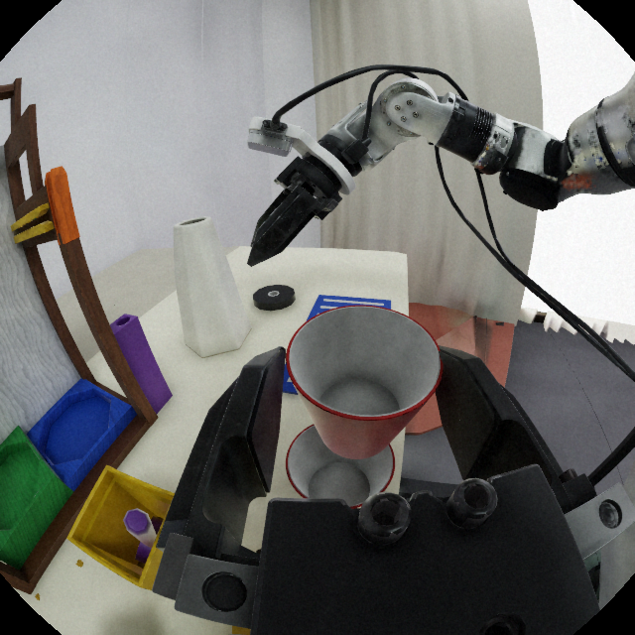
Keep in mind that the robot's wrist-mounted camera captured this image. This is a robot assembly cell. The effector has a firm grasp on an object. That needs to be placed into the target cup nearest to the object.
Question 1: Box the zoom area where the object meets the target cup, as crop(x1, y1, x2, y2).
crop(270, 300, 540, 570)
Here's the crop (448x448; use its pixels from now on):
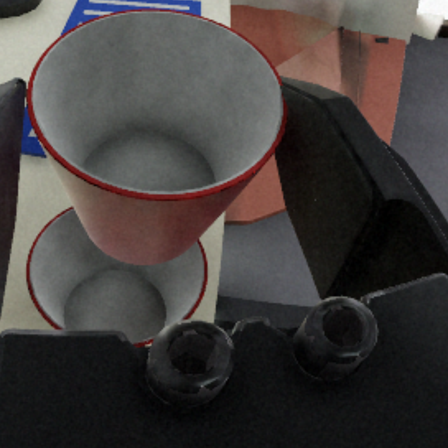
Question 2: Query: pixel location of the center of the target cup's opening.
(117,265)
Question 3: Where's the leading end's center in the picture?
(143,209)
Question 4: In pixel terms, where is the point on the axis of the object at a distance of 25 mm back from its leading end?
(150,158)
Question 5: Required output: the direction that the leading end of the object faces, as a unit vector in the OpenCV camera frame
[0.04, 0.79, 0.62]
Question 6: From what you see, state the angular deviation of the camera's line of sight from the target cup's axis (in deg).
29.3°
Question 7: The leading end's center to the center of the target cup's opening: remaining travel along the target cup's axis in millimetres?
16 mm
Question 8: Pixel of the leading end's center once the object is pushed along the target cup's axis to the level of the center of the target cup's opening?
(140,238)
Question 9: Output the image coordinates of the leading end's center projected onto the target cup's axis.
(118,237)
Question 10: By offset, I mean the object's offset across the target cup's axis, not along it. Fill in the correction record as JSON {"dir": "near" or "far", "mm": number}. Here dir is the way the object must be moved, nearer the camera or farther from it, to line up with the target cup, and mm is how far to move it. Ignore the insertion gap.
{"dir": "near", "mm": 10}
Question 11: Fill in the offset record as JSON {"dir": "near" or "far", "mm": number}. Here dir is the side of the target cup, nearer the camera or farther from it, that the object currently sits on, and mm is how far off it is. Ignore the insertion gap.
{"dir": "far", "mm": 10}
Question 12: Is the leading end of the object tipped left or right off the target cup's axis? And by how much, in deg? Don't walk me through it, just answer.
Left, 0.9°
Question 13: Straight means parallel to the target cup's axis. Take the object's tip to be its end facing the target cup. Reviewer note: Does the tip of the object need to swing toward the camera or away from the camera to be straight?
The tip needs to swing 6.3° toward the camera.
